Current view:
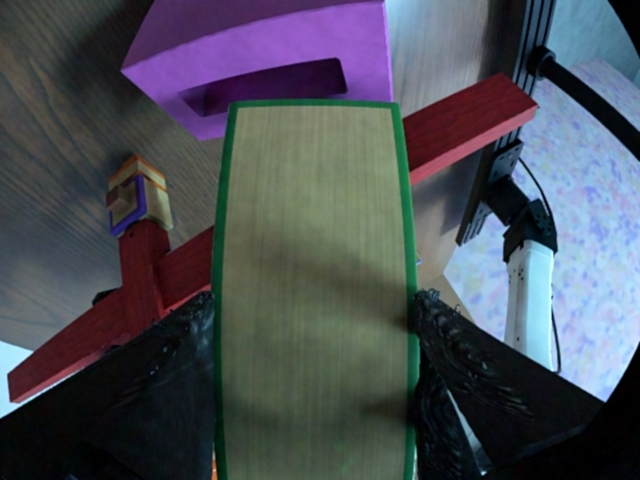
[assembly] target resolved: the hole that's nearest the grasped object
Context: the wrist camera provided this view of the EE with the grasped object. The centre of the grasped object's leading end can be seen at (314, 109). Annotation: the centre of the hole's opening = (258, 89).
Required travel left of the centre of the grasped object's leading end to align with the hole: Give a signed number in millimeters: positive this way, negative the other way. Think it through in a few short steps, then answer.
Leading end at (314, 109), hole at (258, 89)
Gap along the axis ≈ 10.3 mm
Pushed straight in, it lands at (315, 89)
Its miss has a component of 56.1 px right
Scale that way ≈ 2.49 px/mm
Offset = 56.1 / 2.49 = 22.5 mm
So: 22.5

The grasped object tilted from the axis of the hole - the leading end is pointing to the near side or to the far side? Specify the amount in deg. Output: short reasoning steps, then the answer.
Leading end at (314, 109)
50 mm back along its center line: (314, 236)
If it were straight, that would be at (310, 236)
The difference has a component of 0.6 px to the near side
At about 0.76 px/mm, that's 0.6 / 0.76 = 0.8 mm
Its back end leans asin(0.8 / 50) = 1° that way, so its leading end points to the far side
So: 1 degree to the far side

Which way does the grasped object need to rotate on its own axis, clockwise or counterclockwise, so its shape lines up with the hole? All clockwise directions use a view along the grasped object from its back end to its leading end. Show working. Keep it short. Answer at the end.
Across its leading end, its midline runs from (233, 112) to (395, 112)
Matched to the hole, that would run from (239, 122) to (397, 100)
So it's rolled about 14° clockwise
So: Counterclockwise

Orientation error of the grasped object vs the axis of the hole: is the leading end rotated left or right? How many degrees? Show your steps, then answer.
Leading end at (314, 109)
50 mm back along its center line: (314, 236)
If it were straight, that would be at (310, 236)
The difference has a component of 3.1 px right
At about 3.03 px/mm, that's 3.1 / 3.03 = 1.0 mm
Its back end leans asin(1.0 / 50) = 1° that way, so its leading end points left
So: 1 degree left
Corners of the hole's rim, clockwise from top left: (175, 92), (339, 56), (348, 93), (200, 118)
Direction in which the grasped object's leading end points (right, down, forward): [-0.01, -0.97, 0.22]
